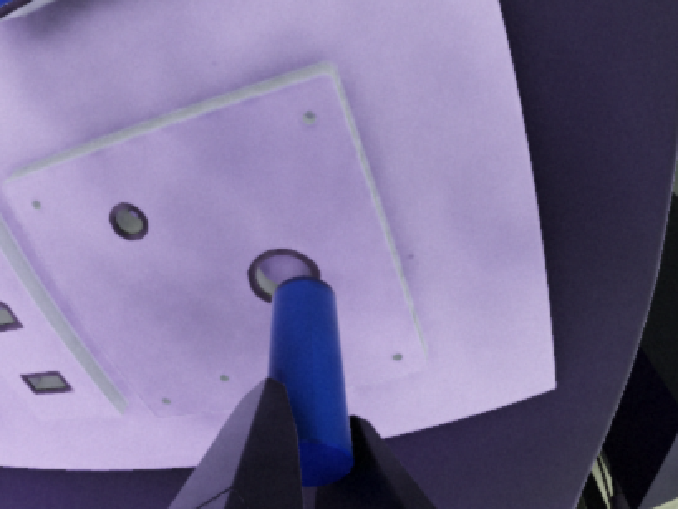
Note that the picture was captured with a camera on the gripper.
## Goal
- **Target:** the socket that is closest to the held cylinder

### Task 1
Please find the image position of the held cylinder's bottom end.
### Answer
(304, 300)
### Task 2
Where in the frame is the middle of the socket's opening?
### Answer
(284, 278)
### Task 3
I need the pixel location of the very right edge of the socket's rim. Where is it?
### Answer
(312, 281)
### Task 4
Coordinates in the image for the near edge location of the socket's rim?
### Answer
(285, 255)
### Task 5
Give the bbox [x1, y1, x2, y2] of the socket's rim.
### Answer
[255, 255, 312, 299]
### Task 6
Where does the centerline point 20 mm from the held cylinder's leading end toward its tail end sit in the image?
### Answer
(305, 355)
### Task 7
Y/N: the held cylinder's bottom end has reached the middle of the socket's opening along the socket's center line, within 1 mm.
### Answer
no
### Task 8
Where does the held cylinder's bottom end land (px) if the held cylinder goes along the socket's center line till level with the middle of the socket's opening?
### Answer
(306, 250)
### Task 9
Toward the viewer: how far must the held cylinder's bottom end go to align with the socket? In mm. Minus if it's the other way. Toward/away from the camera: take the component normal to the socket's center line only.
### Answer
-11
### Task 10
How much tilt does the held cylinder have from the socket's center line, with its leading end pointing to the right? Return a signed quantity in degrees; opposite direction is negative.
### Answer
-2
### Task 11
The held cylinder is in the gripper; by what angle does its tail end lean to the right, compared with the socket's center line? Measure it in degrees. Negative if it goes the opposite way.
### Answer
2
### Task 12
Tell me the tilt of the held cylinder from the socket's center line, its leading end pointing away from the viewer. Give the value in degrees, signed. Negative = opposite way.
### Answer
1
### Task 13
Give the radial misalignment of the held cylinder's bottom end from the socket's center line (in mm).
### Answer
13
